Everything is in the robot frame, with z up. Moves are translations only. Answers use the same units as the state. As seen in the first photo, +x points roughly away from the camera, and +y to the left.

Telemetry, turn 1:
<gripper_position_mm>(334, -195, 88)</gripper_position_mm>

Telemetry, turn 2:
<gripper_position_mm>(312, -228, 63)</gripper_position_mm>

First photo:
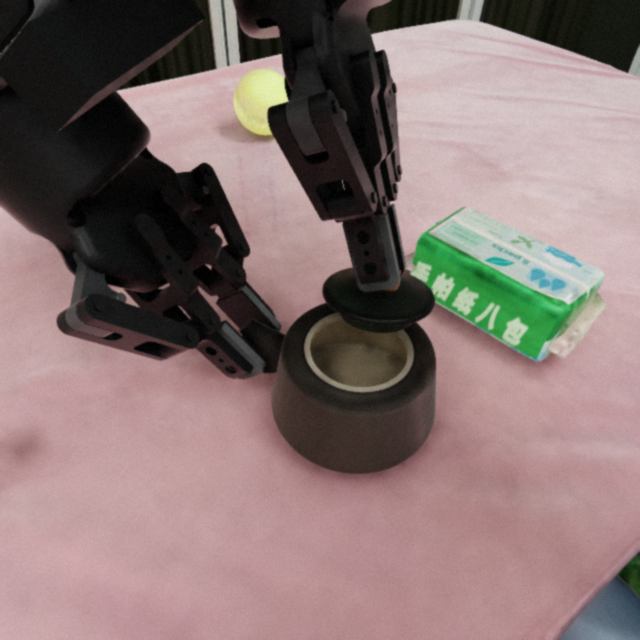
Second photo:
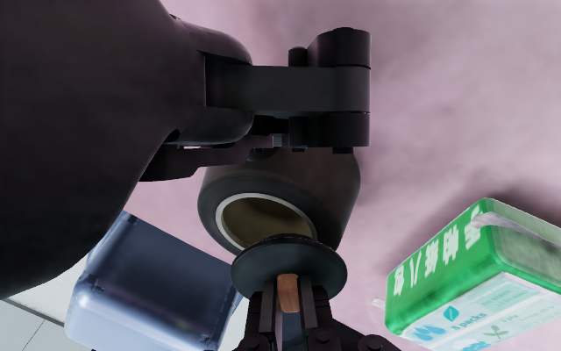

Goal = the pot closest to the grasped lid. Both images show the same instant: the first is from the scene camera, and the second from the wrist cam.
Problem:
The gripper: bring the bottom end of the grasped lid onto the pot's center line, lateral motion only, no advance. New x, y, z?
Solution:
(297, -221, 63)
